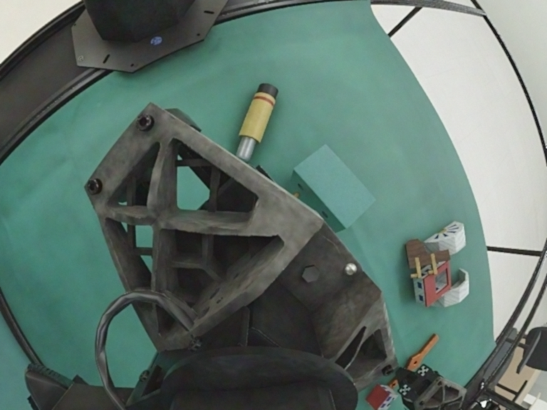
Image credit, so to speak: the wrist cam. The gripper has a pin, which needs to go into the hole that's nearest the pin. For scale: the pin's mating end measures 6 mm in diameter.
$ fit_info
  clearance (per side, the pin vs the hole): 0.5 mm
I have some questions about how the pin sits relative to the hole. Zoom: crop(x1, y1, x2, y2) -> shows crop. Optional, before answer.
crop(250, 150, 350, 250)
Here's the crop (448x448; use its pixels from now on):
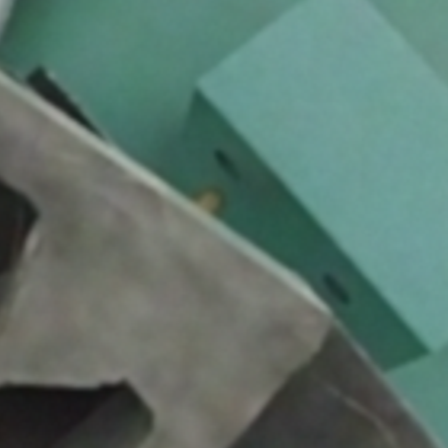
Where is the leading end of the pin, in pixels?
[217, 193]
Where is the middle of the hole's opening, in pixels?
[227, 165]
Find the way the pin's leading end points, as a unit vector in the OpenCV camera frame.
[0.64, -0.64, 0.42]
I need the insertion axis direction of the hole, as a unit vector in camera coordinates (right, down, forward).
[0.77, -0.62, 0.17]
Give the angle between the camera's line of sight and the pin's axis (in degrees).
59.1
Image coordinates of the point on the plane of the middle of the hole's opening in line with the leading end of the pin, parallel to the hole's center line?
[237, 177]
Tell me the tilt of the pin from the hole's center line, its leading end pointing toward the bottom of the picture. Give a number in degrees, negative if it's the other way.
-5.8
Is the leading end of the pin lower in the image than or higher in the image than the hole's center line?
Lower
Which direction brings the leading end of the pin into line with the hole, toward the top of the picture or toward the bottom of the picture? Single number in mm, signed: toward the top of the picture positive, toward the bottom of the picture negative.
3
